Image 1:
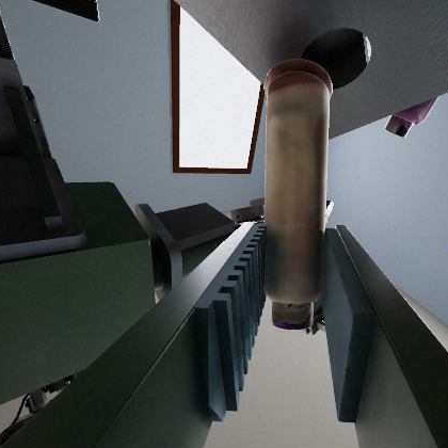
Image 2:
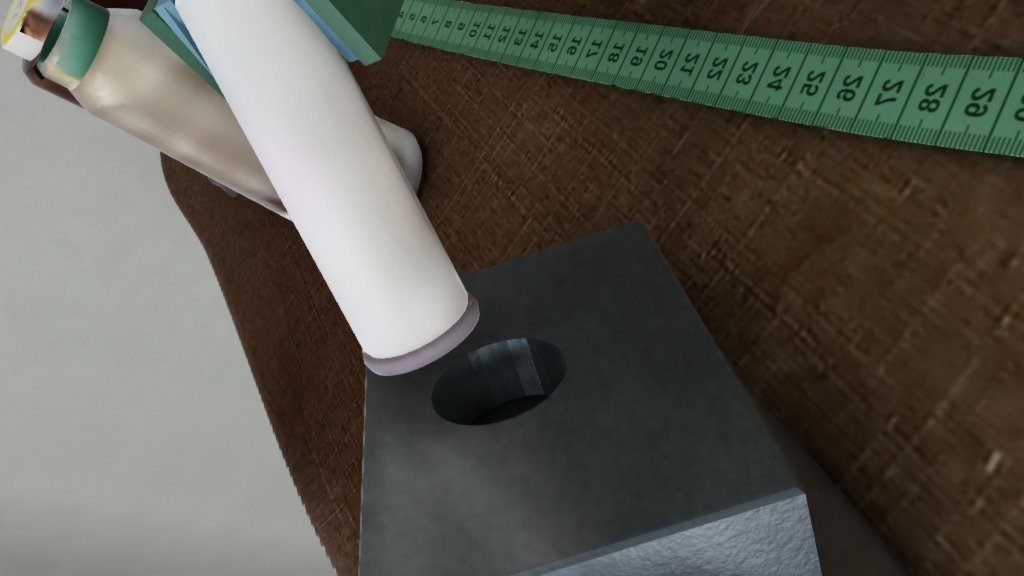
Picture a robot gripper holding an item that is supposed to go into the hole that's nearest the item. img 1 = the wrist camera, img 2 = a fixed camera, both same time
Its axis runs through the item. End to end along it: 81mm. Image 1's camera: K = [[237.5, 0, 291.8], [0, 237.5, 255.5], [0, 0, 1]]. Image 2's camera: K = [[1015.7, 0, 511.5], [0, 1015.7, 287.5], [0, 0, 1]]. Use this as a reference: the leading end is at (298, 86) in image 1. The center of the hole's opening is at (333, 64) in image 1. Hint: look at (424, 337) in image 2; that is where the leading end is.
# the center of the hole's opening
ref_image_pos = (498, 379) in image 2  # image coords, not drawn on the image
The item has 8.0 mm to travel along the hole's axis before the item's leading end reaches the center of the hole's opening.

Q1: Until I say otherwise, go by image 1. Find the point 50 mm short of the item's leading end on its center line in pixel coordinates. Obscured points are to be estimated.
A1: (294, 231)
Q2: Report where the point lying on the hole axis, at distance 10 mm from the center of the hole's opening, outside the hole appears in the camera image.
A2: (337, 91)
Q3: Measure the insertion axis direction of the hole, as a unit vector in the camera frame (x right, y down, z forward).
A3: [-0.13, -0.99, 0.03]
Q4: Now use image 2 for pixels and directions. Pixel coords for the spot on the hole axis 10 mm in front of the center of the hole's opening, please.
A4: (481, 332)
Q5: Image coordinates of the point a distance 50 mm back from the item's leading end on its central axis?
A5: (286, 90)
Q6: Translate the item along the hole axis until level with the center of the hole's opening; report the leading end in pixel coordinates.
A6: (438, 372)
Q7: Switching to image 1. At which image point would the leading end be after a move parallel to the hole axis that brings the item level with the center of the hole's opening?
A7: (295, 64)
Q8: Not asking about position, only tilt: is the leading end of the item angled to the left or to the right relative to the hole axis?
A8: Right
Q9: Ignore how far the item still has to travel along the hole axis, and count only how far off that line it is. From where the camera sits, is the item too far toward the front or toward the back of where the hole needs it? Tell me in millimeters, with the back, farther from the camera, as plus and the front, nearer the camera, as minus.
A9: -5 mm
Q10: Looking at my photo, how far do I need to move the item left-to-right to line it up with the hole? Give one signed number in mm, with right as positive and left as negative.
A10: +13 mm
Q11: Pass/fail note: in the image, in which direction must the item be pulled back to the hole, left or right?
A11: Right
